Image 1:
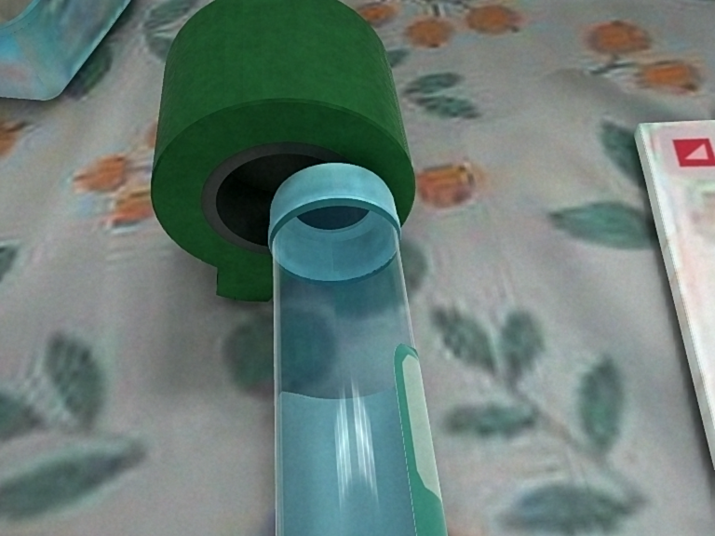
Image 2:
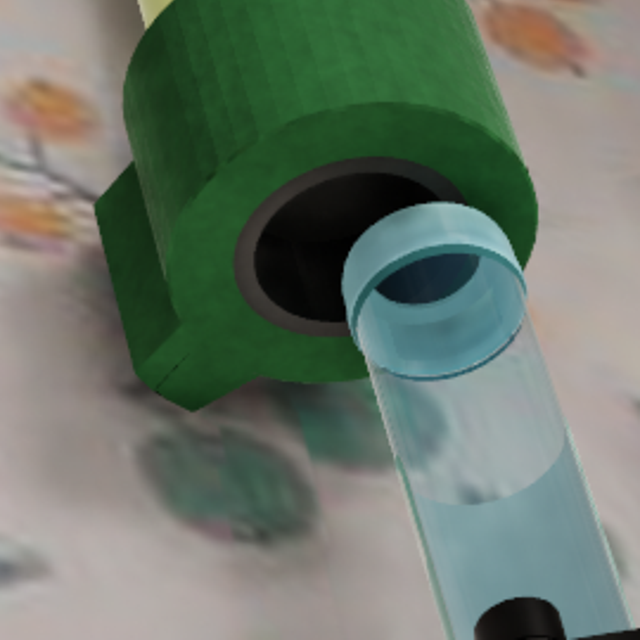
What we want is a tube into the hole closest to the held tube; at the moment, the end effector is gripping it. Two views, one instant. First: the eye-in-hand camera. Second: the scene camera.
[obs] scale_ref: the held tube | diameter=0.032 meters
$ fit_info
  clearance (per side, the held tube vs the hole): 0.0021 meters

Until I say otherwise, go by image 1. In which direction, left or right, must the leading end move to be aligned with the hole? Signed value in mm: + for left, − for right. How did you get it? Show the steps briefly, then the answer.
Leading end at (332, 203), hole at (286, 204)
Gap along the axis ≈ 4.1 mm
Pushed straight in, it lands at (330, 191)
Its miss has a component of 44.9 px right
Scale that way ≈ 3.88 px/mm
Offset = 44.9 / 3.88 = 11.6 mm
So: 11.6
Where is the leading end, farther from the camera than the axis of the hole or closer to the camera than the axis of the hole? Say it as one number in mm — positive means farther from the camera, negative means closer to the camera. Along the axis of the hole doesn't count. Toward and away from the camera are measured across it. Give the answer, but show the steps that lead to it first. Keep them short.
Image 1: leading end at (332, 203), hole at (286, 204)
Image 2: leading end at (424, 262), hole at (353, 248)
Let g be the gap along the axis, d the offset away from image 1's camera, and s the offset to the right in image 1
s ≈ 11.6 mm
In image 1 it looks 0.1 mm out along the axis: 0.74 g + 0.67 d - 0.03 s = 0.1
In image 2 it looks 11.4 mm across the axis (right is positive): -0.64 d + 0.77 s = 11.4
Solving: g = 4.1 mm, d = -3.9 mm
So: -3.9
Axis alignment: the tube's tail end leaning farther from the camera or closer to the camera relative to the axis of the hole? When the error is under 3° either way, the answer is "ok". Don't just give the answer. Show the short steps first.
If it were straight, the tube would be seen about 48° from end-on
It's seen about 47° from end-on
Its tail end leans 48 - 47 = 1° closer to the camera, so its leading end points farther from the camera
So: ok
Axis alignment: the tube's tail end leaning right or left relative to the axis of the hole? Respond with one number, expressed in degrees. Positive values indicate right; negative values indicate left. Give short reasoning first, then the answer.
Leading end at (332, 203)
50 mm back along its center line: (347, 382)
If it were straight, that would be at (351, 383)
The difference has a component of 4.2 px left
At about 4.86 px/mm, that's 4.2 / 4.86 = 0.9 mm
Its tail end leans asin(0.9 / 50) = 1° that way, so its leading end points right
So: -1
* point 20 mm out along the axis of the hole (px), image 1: (289, 266)
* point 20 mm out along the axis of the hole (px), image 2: (376, 325)
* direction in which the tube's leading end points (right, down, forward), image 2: [-0.15, -0.65, 0.75]
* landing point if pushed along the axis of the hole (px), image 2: (419, 246)
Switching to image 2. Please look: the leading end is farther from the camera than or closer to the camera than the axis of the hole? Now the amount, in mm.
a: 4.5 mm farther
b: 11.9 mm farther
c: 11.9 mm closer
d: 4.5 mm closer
a
